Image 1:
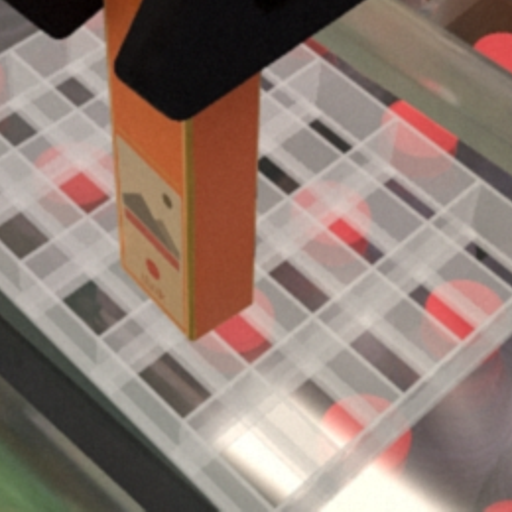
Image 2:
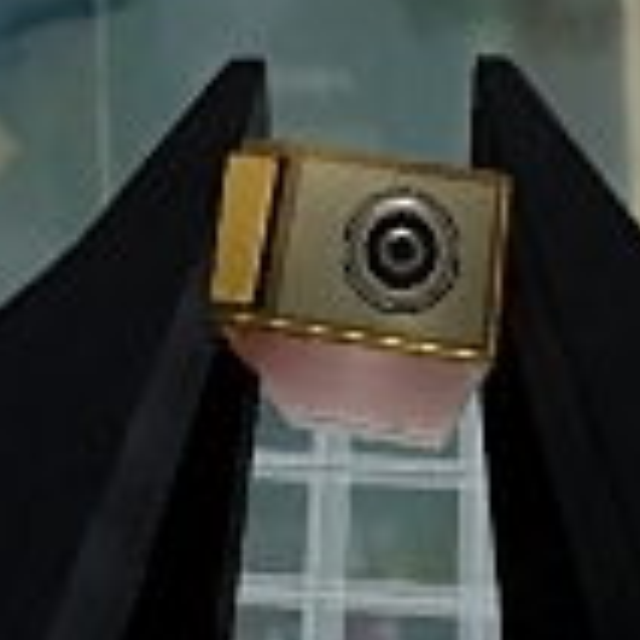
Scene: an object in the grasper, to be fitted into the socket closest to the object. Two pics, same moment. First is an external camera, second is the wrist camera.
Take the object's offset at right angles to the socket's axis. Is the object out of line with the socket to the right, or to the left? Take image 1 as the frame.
right

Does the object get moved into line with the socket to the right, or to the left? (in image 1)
left

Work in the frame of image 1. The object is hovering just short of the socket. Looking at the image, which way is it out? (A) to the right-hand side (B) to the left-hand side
A

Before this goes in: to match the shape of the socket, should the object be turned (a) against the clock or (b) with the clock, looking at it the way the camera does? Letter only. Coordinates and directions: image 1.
a

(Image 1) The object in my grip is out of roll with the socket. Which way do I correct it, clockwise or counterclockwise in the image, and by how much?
Counterclockwise, by 6°.

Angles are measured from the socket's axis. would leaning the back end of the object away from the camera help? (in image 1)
no

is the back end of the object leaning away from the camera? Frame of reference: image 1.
yes

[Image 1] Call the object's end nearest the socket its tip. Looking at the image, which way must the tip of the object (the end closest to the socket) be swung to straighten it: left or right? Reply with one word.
left

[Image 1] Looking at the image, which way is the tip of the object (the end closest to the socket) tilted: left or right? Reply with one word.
right

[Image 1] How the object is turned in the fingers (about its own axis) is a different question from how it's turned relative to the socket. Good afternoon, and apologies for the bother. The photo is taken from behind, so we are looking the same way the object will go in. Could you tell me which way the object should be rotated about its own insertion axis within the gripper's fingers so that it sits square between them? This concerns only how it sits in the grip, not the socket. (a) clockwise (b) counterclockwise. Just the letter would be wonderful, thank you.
b

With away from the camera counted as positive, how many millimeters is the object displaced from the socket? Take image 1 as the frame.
-2 mm

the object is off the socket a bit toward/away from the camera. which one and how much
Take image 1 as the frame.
toward, 2 mm

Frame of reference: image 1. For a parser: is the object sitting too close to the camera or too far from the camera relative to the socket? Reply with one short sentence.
It is too close to the camera.
